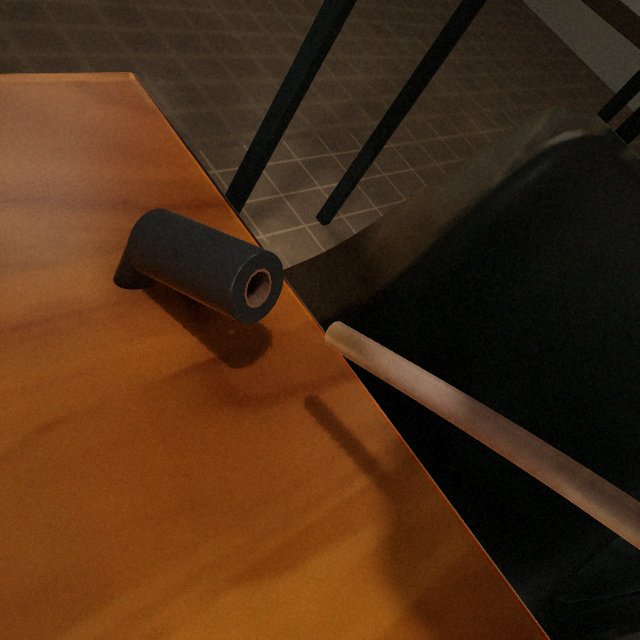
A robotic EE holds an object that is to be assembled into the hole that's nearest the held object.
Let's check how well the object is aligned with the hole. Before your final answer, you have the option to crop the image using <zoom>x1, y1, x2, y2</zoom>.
<zoom>180, 150, 460, 430</zoom>
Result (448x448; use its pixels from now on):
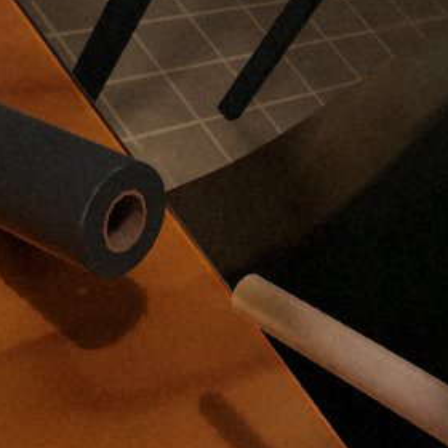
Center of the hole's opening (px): (125, 221)
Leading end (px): (245, 293)
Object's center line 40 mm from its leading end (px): (403, 384)
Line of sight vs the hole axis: 52°
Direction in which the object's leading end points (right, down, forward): [-0.68, -0.38, 0.63]
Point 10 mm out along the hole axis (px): (160, 237)
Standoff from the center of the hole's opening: 0.0309 m
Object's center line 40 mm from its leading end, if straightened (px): (420, 375)
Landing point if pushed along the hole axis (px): (132, 241)
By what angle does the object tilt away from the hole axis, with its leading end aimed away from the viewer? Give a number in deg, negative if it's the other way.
7
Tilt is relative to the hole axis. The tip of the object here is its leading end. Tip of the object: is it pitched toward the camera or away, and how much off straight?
Away, 7°
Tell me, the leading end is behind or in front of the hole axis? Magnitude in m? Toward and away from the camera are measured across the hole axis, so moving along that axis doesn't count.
Behind, 0.0052 m
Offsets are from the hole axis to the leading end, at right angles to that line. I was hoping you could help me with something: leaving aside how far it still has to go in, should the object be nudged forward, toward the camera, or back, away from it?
forward
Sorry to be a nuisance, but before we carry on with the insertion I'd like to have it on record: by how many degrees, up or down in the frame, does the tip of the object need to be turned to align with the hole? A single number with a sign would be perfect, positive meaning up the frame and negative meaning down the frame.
-4°
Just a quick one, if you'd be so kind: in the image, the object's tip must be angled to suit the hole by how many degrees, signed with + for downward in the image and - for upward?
+4°
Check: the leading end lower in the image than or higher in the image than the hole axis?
Lower
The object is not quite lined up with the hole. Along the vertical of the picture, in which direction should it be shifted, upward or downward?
Upward
